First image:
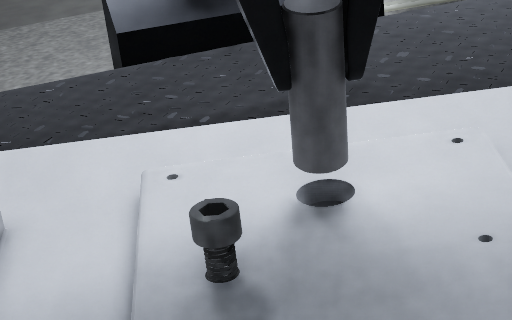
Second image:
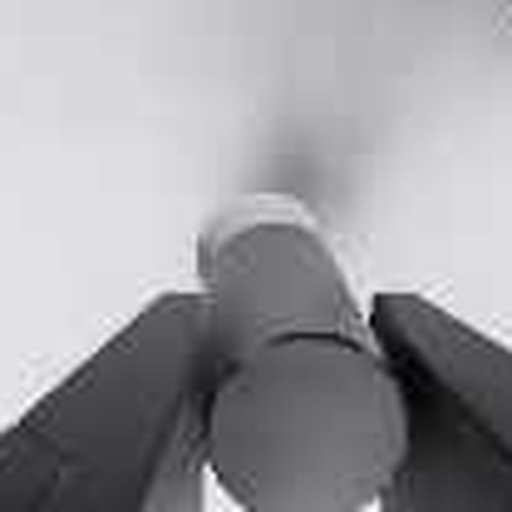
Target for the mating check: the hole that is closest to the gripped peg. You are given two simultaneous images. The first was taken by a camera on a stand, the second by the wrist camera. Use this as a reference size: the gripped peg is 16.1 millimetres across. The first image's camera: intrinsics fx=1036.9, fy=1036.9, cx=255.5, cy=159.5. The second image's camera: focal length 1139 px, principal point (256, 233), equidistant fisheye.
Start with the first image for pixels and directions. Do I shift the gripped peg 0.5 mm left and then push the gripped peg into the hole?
Not yet. That move goes the wrong way. Swing the gripped peg's rear end 5.1 degrees away from the camera, pivoting on its leading end. Shift the gripped peg 0.5 mm right. Then guide it straight in.
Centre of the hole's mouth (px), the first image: (325, 192)
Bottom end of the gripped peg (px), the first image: (320, 160)
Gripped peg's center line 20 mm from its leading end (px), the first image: (317, 99)
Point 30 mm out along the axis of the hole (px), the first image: (317, 98)
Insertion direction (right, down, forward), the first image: [0.11, 0.90, 0.43]
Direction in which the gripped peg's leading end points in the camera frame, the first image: [0.08, 0.86, 0.51]
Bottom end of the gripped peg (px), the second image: (272, 288)
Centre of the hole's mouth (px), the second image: (263, 259)
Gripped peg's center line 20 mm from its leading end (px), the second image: (283, 333)
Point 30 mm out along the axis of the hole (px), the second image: (281, 345)
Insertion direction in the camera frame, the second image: [-0.05, -0.27, 0.96]
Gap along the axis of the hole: 10.4 mm
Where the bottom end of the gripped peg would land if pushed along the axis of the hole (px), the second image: (267, 262)
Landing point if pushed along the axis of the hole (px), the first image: (323, 191)
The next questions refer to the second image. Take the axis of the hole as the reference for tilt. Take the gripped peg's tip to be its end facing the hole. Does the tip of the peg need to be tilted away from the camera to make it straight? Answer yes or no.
no
